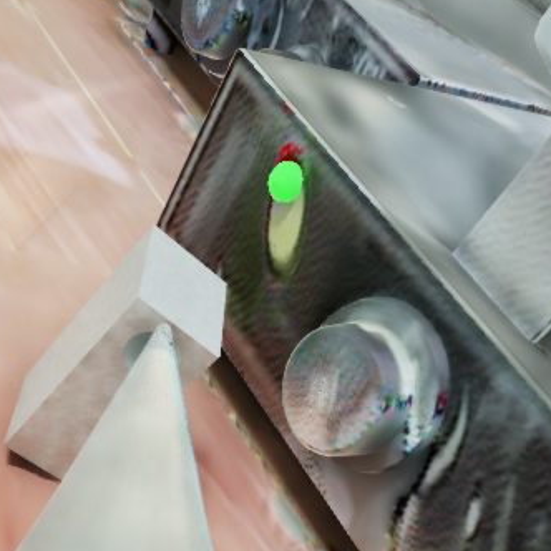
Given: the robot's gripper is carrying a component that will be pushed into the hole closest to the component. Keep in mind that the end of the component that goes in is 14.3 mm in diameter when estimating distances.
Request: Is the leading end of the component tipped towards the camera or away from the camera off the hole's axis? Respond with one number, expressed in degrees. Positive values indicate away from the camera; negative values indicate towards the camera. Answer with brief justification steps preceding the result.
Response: If it were straight, the component would be seen about 34° from end-on
It's seen about 35° from end-on
Its rear end leans 35 - 34 = 1° away from the camera, so its leading end points towards the camera
Final answer: -1

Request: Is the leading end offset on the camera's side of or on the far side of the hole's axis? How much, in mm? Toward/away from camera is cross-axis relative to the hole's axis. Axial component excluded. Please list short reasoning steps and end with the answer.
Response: Leading end at [164, 325], hole at [151, 356]
Gap along the axis ≈ 0.5 mm
Pushed straight in, it lands at [164, 324]
Its miss has a component of 33.9 px towards the camera
Scale that way ≈ 3.1 px/mm
Offset = 33.9 / 3.1 = 10.9 mm
Final answer: 10.9 mm to the camera's side

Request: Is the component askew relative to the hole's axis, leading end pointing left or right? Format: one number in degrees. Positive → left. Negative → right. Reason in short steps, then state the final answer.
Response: Leading end at [164, 325]
50 mm back along its center line: [140, 454]
If it were straight, that would be at [142, 454]
The difference has a component of 2.1 px left
At about 4.38 px/mm, that's 2.1 / 4.38 = 0.5 mm
Its rear end leans asin(0.5 / 50) = 1° that way, so its leading end points right
Final answer: -1
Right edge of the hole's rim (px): [180, 361]
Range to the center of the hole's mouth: 22.0 cm
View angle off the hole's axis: 37°
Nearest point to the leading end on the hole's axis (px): [151, 357]
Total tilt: 1°
